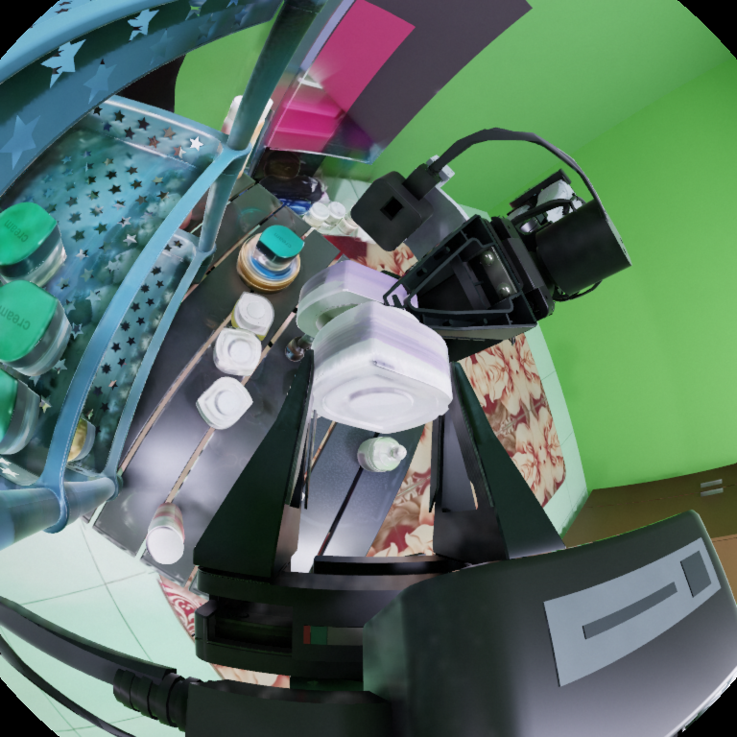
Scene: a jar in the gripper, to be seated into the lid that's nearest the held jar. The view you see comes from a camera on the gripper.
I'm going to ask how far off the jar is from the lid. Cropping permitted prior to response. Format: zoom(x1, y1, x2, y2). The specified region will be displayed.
zoom(290, 220, 530, 460)
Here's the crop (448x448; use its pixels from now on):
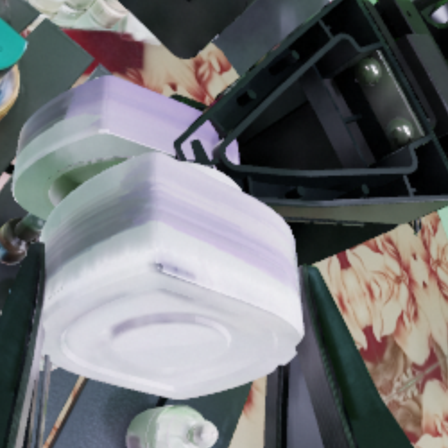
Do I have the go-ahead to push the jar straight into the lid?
No. Tilt the jar's tail end 13° away from the viewer, pivoting on its leading end. Shift the jar 9.5 mm to the left and 8.3 mm away from the viewer. Then slide it straight in.
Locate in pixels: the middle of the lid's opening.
x=127, y=199
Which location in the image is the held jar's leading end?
x=168, y=213
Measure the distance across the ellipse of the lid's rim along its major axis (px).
157 px
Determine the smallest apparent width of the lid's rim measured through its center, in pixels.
68 px
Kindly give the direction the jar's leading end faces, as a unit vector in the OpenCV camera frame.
[0.00, -0.86, 0.51]
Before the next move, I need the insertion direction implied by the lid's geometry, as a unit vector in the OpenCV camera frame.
[0.01, -0.95, 0.31]
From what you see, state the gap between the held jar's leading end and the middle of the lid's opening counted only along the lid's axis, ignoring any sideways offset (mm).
7.2 mm
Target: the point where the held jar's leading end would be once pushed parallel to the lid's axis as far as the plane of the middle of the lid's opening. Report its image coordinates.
x=168, y=184
